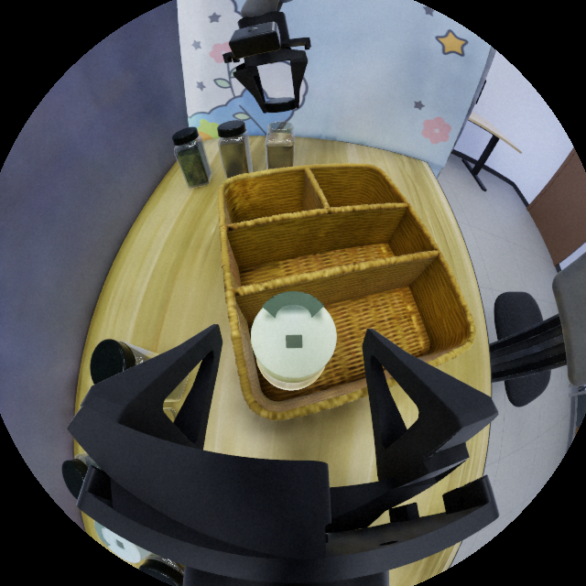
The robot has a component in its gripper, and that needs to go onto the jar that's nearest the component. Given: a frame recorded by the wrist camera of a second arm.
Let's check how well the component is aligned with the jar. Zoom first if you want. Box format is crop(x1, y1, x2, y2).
crop(240, 60, 340, 160)
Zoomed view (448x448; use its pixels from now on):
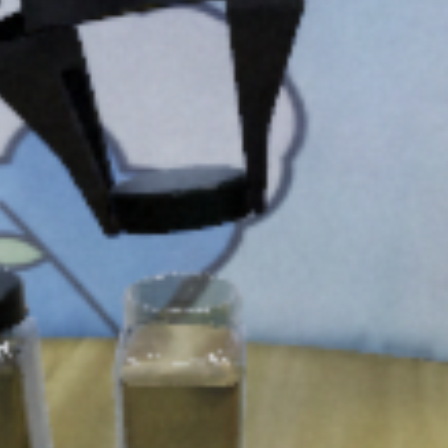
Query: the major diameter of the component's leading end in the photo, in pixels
143 px
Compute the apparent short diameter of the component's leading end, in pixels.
30 px
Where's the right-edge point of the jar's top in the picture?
[241, 289]
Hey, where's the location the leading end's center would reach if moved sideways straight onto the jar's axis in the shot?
[180, 222]
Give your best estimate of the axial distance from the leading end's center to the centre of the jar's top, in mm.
24.8 mm
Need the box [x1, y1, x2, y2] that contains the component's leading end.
[113, 199, 254, 235]
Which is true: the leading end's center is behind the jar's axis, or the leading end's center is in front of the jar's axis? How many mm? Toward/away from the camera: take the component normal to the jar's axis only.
Unclear from this view: probably between 3.0 mm behind and 19.0 mm behind. A closer look or another angle would help.
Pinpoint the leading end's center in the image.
[183, 216]
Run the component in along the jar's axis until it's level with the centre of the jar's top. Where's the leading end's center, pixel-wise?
[184, 283]
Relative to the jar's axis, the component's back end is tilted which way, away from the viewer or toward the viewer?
away
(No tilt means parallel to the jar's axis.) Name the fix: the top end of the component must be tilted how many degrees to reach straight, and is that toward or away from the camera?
4 degrees toward the camera
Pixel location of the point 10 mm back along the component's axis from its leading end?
[179, 188]
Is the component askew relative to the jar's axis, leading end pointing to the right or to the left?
right
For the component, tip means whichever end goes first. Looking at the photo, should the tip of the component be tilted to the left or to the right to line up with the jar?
To the left.
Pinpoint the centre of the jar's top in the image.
[181, 290]
